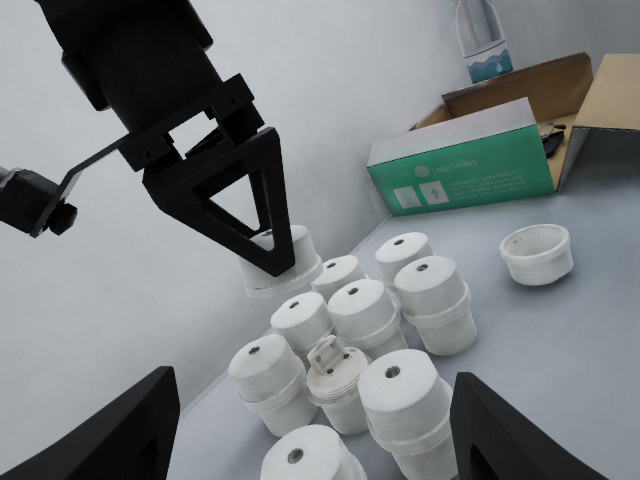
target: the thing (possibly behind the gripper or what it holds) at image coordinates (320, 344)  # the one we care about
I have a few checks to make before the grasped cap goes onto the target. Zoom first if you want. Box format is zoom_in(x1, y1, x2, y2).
zoom_in(190, 190, 380, 380)
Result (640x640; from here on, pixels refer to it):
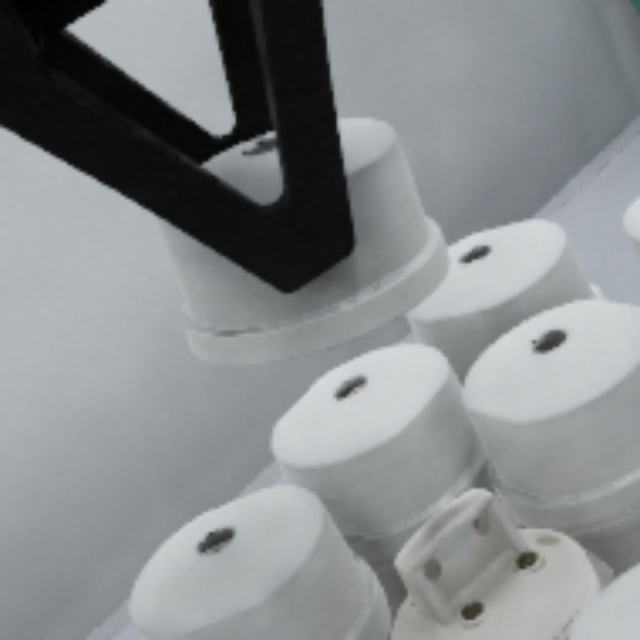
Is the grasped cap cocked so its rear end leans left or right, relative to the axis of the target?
Right
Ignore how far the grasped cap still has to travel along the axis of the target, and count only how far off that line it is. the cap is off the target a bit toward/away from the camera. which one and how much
away, 2.1 mm
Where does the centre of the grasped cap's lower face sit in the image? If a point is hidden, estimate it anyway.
[320, 299]
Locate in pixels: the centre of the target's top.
[439, 520]
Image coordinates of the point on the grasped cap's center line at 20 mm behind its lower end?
[286, 202]
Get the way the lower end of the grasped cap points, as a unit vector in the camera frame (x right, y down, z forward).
[0.29, 0.91, 0.29]
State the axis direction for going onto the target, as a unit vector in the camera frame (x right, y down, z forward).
[0.41, 0.85, 0.34]
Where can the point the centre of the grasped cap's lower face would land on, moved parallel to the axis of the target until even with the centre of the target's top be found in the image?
[436, 516]
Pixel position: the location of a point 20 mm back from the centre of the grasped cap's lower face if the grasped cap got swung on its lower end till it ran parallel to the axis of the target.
[272, 209]
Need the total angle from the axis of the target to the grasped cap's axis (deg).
9
